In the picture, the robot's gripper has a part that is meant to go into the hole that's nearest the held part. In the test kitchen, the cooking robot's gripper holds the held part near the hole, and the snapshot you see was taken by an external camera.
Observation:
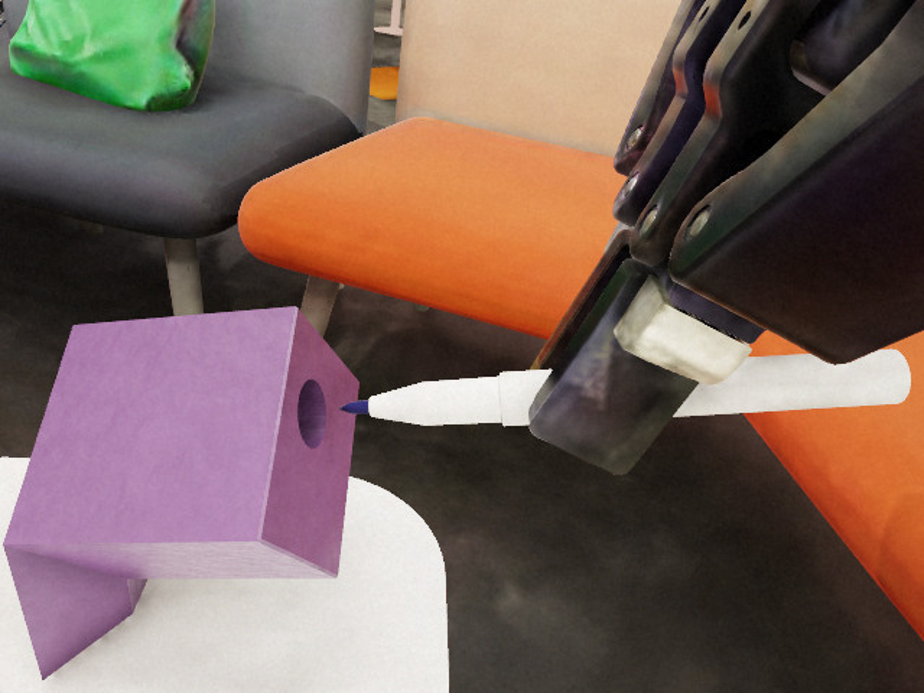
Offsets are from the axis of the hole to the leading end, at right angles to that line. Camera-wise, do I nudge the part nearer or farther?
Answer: farther
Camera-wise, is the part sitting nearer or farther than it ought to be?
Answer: nearer
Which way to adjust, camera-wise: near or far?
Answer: Far.
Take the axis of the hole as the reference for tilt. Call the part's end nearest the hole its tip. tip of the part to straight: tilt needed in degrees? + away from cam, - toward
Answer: +6°
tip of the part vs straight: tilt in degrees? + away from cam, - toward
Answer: -6°
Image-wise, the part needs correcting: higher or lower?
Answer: Lower
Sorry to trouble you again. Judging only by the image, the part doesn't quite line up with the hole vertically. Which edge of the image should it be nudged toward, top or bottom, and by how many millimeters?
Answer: Bottom, 1 mm
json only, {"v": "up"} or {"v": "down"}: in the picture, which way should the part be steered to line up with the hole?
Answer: {"v": "down"}
